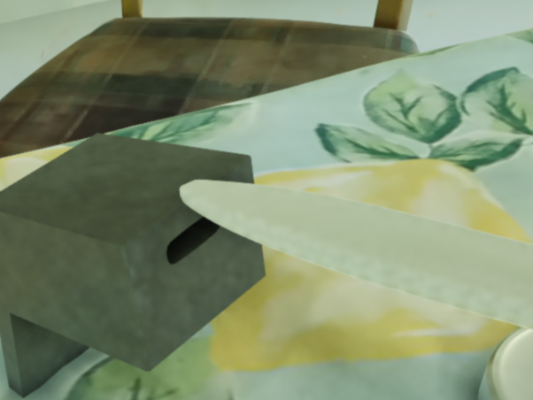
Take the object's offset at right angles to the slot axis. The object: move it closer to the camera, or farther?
Farther
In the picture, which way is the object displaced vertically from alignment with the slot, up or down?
Up
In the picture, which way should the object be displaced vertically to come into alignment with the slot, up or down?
Down
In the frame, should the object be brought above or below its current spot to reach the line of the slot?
Below
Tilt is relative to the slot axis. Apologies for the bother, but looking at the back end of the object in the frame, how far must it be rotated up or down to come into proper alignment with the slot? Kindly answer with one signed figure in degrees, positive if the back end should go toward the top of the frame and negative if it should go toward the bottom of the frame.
+3.9°
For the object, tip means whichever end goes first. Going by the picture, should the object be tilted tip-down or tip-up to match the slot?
tip-down
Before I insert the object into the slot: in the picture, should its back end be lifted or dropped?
Lifted
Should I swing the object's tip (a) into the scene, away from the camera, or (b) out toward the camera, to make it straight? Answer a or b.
b
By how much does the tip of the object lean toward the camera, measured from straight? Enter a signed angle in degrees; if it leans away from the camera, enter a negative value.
-4.0°
